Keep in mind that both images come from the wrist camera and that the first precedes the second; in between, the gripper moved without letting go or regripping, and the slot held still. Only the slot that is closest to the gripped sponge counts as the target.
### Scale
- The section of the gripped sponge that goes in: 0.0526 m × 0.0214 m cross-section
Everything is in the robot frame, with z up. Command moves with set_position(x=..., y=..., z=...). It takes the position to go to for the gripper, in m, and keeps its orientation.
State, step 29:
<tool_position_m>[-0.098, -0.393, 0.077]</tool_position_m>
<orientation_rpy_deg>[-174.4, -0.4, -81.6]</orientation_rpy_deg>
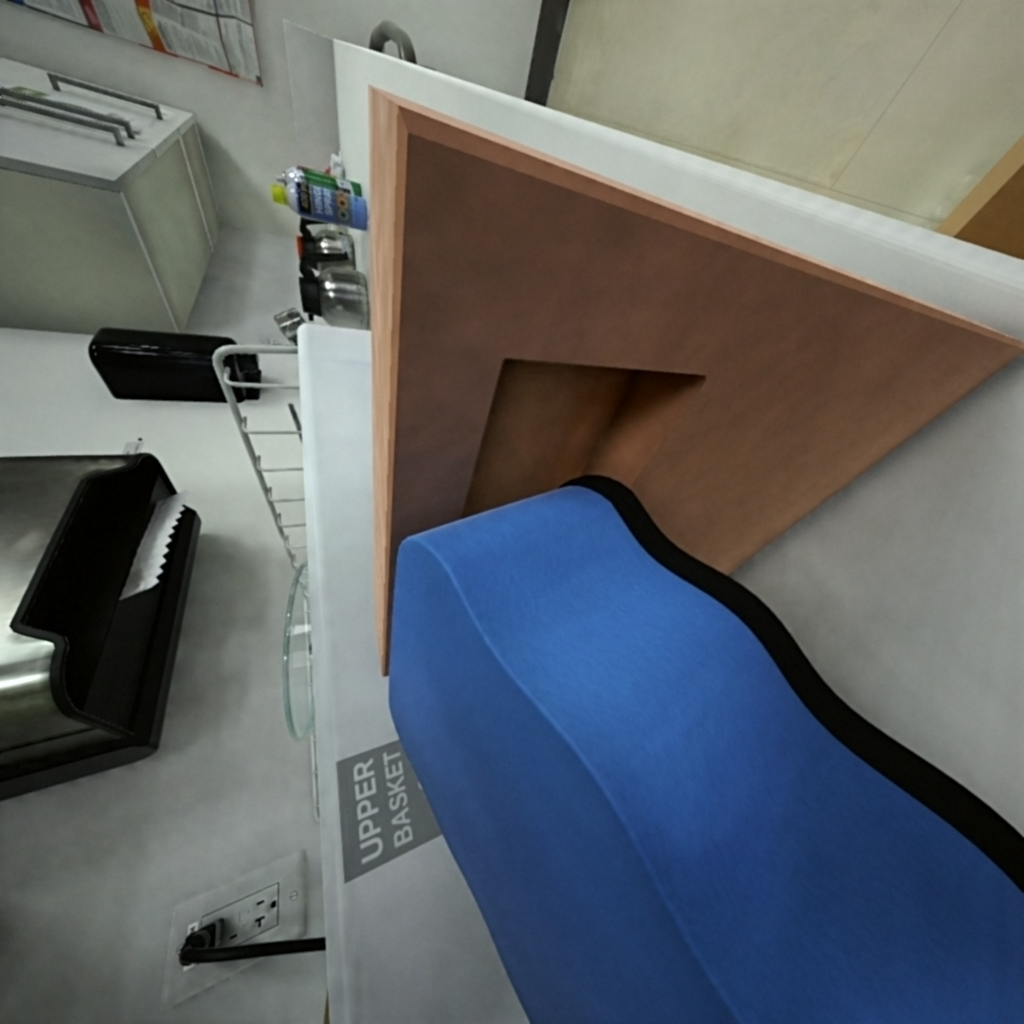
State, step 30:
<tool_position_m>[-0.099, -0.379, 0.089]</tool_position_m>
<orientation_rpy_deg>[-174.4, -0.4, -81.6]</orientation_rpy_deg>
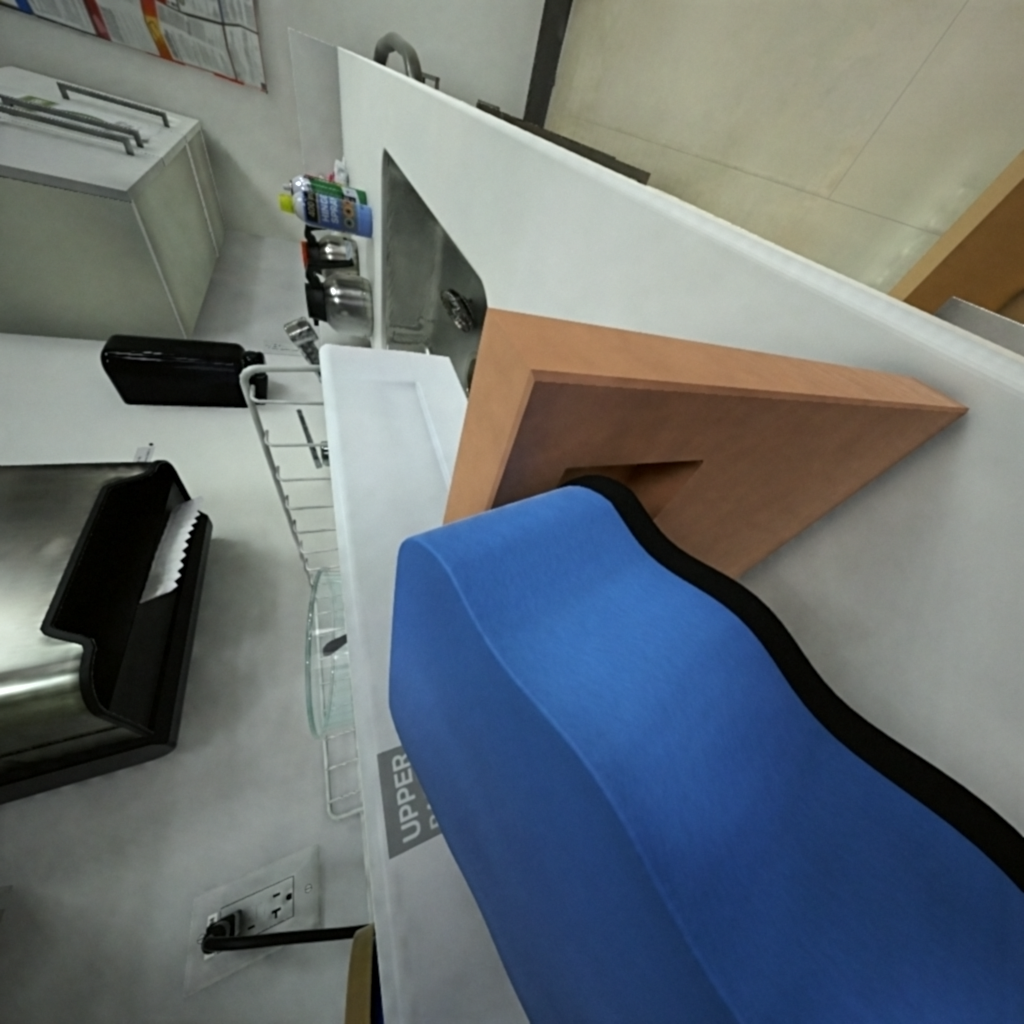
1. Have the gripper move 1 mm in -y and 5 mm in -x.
set_position(x=-0.104, y=-0.380, z=0.089)
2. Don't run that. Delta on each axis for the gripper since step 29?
[-0.001, 0.014, 0.012]
